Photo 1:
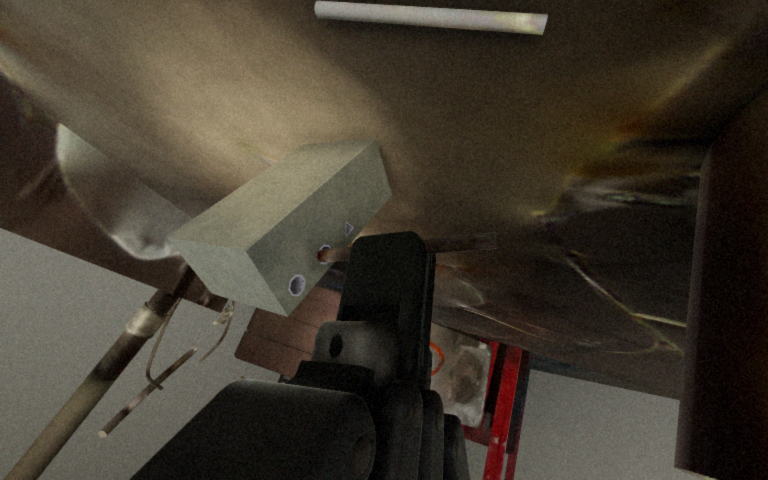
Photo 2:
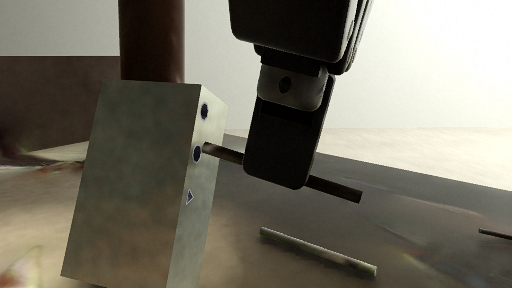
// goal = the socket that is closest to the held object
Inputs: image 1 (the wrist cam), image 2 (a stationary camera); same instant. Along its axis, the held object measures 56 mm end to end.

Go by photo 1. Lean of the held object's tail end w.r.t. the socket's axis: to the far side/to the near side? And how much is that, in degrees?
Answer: 4 degrees to the far side
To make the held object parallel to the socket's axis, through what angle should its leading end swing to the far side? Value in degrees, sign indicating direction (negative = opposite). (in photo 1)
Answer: 4
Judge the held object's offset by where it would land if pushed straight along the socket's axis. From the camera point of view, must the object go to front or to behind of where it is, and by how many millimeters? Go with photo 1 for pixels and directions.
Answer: To behind, 3.3 mm
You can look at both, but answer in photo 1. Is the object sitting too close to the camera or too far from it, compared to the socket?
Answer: Too close
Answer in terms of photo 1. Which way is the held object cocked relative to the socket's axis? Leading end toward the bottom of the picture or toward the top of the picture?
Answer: Down
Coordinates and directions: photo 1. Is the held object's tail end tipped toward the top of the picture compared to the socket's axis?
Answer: Yes
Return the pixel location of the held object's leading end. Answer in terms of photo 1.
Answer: (321, 255)
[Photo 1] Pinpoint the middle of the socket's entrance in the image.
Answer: (325, 254)
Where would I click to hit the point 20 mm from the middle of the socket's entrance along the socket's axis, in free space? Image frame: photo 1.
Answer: (373, 261)
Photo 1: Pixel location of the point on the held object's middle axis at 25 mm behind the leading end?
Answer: (388, 250)
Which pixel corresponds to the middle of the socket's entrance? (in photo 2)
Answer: (197, 153)
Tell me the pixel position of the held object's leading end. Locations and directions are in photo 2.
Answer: (204, 147)
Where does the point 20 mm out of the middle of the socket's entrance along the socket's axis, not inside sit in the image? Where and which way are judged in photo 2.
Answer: (251, 159)
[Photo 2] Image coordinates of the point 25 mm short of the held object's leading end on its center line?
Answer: (270, 168)
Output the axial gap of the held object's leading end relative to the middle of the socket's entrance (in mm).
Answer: 1.4
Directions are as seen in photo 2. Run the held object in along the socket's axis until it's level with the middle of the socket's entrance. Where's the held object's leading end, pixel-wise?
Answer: (200, 146)
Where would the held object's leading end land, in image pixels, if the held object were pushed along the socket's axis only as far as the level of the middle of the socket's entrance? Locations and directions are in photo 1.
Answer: (318, 255)
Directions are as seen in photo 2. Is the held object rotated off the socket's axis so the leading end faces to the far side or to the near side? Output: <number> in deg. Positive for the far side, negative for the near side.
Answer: -4
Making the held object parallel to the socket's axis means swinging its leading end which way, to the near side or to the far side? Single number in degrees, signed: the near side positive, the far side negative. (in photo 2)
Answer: -4
